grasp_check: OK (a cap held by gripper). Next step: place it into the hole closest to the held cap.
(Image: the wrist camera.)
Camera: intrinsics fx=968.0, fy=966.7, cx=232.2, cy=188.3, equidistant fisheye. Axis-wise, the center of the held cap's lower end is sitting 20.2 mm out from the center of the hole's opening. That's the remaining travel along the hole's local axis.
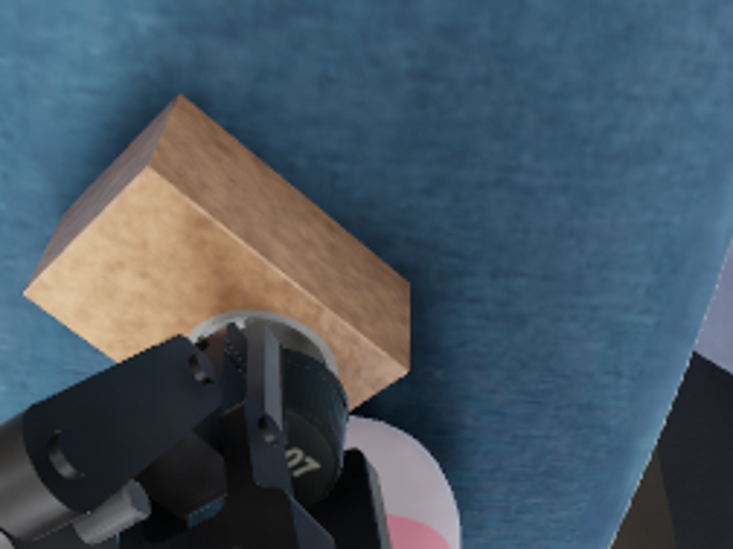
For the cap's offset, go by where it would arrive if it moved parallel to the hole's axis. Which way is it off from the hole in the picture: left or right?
Right

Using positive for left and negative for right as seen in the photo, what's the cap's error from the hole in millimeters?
-5.5 mm

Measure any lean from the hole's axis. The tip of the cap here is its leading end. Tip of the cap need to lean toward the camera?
Yes

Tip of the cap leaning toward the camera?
No

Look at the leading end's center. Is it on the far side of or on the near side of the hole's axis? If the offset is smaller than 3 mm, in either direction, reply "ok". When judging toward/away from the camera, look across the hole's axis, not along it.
near side

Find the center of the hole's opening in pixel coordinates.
[258, 371]

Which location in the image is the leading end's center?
[276, 406]

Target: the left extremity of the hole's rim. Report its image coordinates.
[188, 358]

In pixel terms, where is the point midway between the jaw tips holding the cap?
[279, 435]

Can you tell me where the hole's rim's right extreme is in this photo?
[327, 383]

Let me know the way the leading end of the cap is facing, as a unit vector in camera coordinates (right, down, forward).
[0.15, -0.41, 0.90]

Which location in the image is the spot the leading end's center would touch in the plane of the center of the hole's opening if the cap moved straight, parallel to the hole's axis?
[286, 344]
